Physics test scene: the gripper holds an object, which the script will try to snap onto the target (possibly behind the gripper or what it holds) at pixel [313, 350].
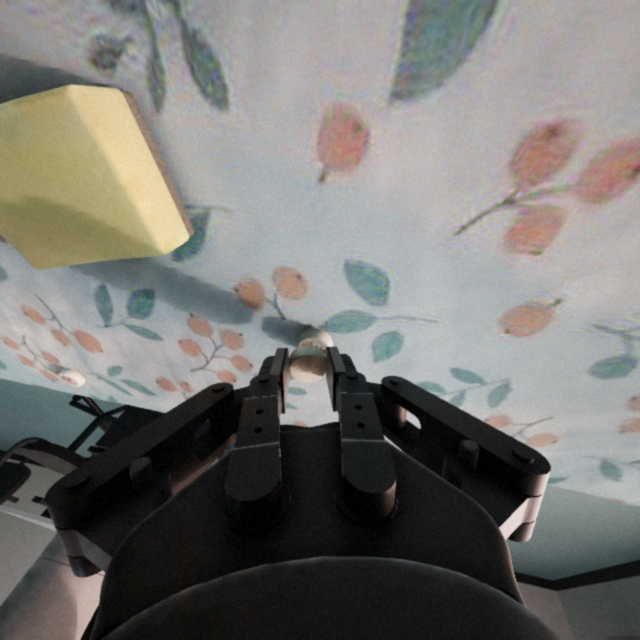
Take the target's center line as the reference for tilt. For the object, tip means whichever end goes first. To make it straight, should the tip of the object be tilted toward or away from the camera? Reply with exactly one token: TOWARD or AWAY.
TOWARD
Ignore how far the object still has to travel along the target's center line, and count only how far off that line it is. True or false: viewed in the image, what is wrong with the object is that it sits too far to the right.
False
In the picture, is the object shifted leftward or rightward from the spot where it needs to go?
It's shifted leftward.
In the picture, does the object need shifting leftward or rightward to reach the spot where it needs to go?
It needs shifting rightward.
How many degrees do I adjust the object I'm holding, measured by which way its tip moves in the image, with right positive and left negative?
12°
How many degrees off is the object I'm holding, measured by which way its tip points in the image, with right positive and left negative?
-12°
